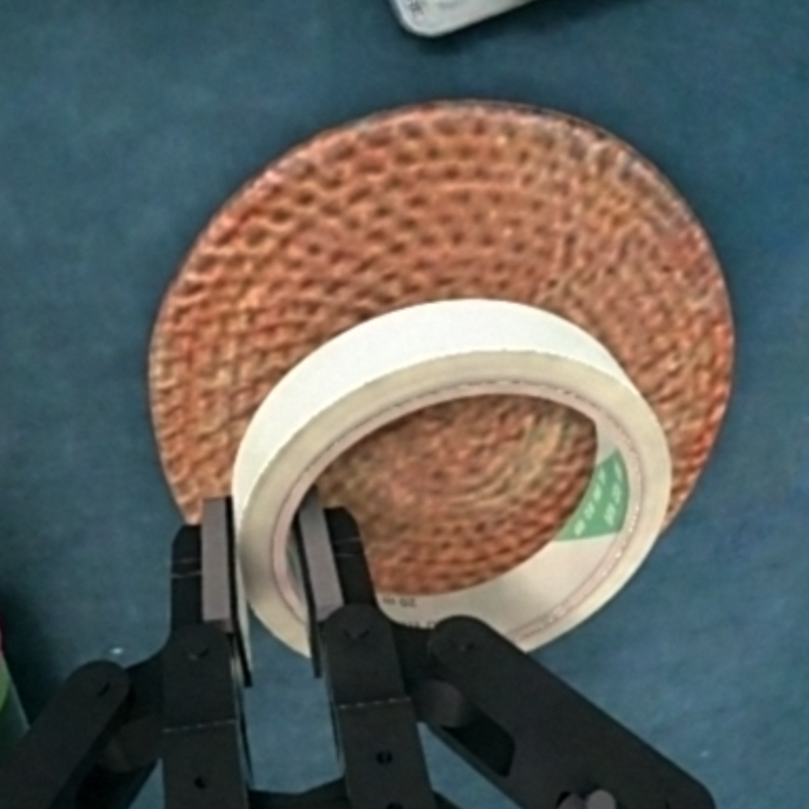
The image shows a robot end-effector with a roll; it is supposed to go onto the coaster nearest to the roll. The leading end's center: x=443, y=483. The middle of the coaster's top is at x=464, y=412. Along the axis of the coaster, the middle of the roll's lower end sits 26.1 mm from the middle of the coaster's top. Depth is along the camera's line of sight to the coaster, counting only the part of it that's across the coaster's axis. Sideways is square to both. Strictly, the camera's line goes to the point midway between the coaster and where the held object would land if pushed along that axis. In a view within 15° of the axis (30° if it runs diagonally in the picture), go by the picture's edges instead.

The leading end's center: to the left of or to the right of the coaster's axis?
Left
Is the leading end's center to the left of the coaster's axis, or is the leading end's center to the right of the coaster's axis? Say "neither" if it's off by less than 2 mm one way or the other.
Left
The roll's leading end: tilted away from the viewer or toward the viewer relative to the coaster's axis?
Toward
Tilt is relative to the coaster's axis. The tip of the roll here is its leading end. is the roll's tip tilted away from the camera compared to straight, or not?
no
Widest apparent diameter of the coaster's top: 592 px
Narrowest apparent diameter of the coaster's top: 525 px
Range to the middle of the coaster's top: 21.7 cm
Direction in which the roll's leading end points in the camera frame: [-0.19, -0.65, 0.73]
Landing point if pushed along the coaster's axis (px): x=424, y=432
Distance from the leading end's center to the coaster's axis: 11.5 mm
